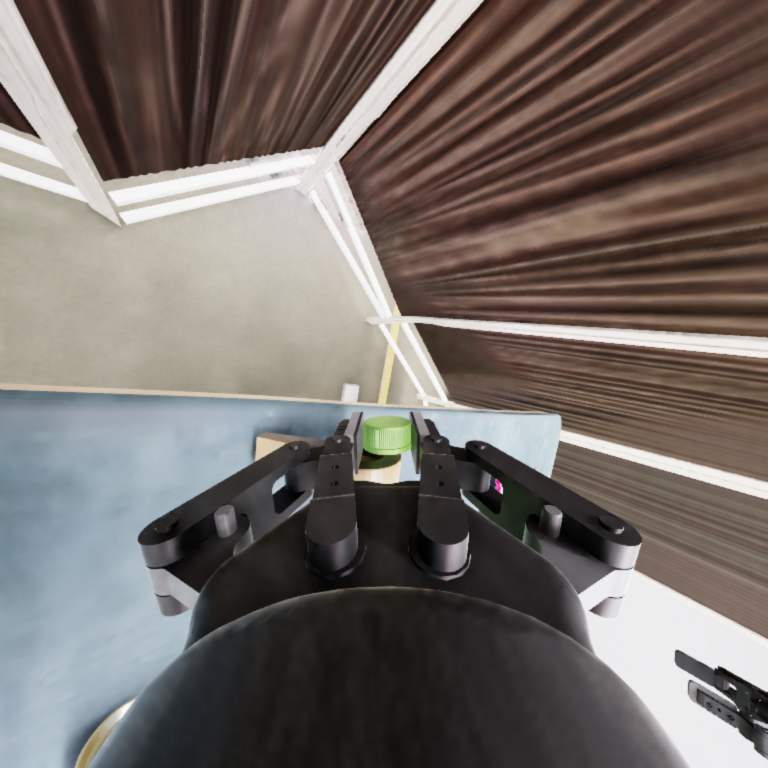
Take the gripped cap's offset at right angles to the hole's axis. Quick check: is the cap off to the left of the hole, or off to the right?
It's off to the right.
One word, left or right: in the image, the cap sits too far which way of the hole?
right
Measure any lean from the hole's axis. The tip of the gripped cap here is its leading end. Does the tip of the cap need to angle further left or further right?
Further left
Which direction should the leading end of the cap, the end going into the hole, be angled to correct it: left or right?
left
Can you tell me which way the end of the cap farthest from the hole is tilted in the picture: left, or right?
Left
